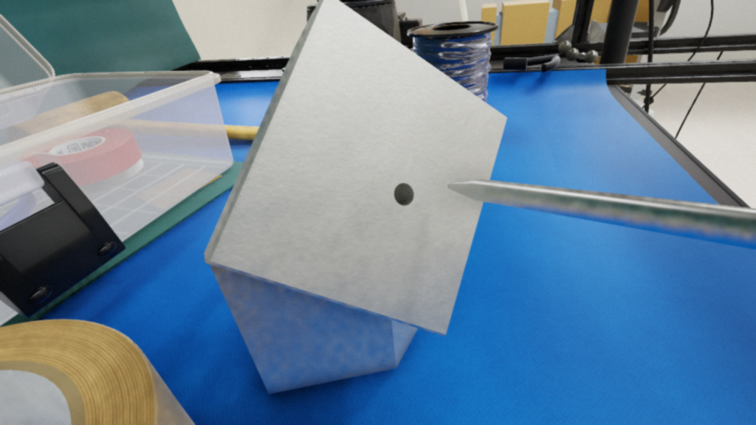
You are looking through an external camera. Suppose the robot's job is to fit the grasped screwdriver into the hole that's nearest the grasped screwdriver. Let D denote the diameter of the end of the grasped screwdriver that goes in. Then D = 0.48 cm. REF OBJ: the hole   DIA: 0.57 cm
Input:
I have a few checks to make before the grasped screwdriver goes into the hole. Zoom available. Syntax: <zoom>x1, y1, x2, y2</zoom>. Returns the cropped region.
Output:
<zoom>360, 60, 550, 250</zoom>
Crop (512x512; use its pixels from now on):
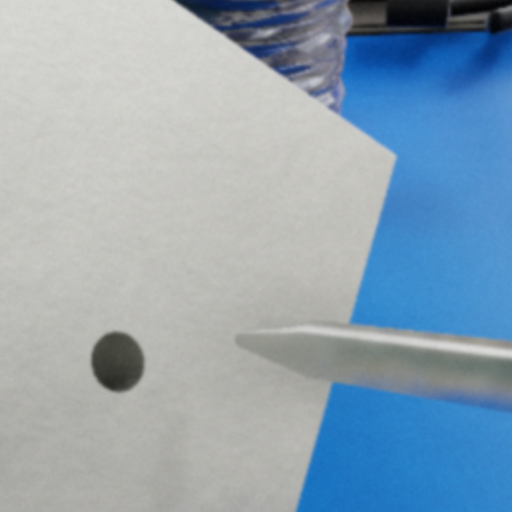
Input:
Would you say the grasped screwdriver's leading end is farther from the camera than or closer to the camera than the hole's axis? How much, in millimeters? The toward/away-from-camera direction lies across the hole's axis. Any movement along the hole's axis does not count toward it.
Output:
9 mm farther
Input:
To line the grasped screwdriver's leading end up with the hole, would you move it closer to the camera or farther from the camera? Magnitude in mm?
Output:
9 mm closer
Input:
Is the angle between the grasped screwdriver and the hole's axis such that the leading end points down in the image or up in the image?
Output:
Up
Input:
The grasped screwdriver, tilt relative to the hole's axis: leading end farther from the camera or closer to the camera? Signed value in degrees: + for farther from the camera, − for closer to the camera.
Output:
-3
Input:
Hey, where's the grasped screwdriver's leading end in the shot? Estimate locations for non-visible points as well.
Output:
(240, 338)
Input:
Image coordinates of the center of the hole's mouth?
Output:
(118, 361)
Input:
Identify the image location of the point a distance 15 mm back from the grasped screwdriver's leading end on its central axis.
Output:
(373, 357)
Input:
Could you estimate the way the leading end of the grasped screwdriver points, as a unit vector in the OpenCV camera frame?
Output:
[-0.51, -0.16, 0.85]
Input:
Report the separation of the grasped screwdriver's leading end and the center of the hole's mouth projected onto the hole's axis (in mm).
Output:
7
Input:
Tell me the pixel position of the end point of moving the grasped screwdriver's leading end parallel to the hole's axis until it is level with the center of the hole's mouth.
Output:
(196, 346)
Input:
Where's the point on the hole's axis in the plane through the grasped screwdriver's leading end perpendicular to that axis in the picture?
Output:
(158, 355)
